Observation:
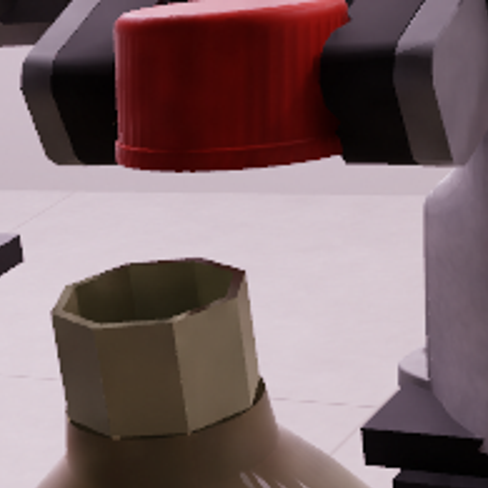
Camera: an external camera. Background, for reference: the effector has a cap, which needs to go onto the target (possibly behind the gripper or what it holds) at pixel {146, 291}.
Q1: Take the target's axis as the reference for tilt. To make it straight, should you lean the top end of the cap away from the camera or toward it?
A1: toward
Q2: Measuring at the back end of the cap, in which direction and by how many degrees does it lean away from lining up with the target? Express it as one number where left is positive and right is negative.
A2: -4°
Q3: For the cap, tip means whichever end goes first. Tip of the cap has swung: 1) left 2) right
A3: 1
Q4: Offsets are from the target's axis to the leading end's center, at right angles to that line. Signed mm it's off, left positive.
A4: -14 mm
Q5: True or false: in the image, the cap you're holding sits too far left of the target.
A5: False
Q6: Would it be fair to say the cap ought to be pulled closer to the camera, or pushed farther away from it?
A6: pulled
